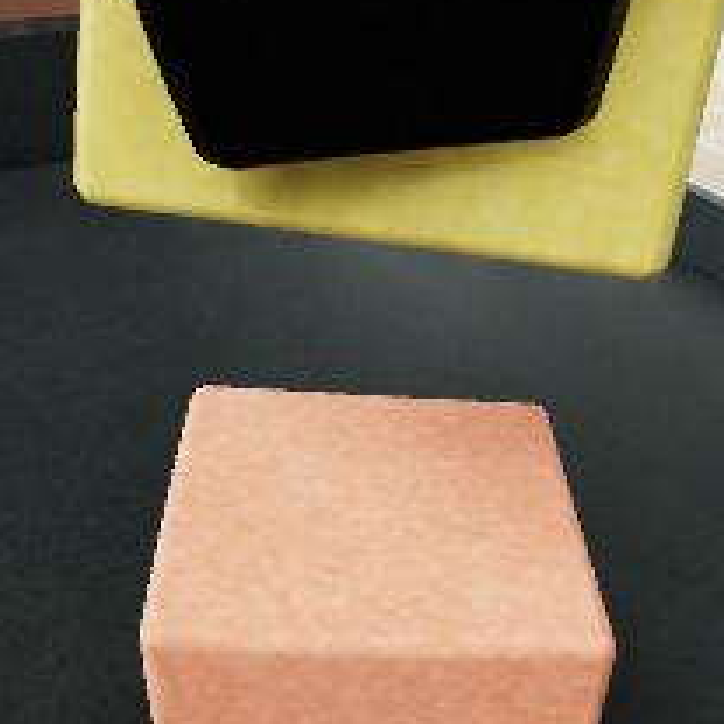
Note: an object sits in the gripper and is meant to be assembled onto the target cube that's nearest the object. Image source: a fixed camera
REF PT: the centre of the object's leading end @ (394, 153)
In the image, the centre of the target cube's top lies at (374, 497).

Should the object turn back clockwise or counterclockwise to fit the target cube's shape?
counterclockwise
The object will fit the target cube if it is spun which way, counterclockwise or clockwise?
counterclockwise
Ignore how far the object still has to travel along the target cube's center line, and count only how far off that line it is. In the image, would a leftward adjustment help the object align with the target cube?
No
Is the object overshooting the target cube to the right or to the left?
left
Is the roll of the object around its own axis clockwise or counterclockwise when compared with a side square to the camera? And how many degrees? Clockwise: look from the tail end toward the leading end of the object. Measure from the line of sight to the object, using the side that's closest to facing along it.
Clockwise, 4°
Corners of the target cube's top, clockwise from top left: (193, 377), (548, 397), (621, 645), (135, 636)
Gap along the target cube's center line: 29.1 mm
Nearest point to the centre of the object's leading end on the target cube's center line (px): (403, 156)
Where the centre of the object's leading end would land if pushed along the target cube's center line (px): (366, 494)
